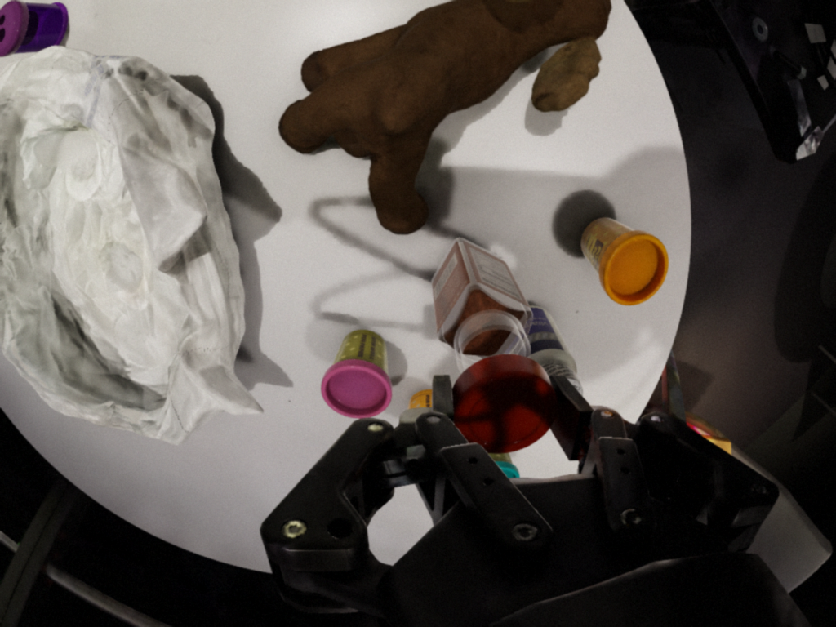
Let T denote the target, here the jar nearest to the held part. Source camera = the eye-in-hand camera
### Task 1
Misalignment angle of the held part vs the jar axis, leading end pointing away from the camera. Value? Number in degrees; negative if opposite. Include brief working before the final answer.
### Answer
If it were straight, the held part would be seen about 44° from end-on
It's seen about 40° from end-on
Its rear end leans 44 - 40 = 4° closer to the camera, so its leading end points farther from the camera
Final answer: 4

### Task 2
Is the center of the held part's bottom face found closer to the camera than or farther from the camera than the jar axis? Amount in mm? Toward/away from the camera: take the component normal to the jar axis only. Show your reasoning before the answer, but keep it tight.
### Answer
Leading end at (501, 396), jar at (494, 357)
Gap along the axis ≈ 31.9 mm
Pushed straight on, it lands at (489, 353)
Its miss has a component of 5.2 px closer to the camera
Scale that way ≈ 1.57 px/mm
Offset = 5.2 / 1.57 = 3.3 mm
Final answer: 3.3 mm closer
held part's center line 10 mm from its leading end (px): (505, 411)
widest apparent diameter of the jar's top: 76 px
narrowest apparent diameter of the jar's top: 59 px
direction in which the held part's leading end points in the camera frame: [0.02, -0.44, 0.90]
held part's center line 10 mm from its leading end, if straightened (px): (505, 413)
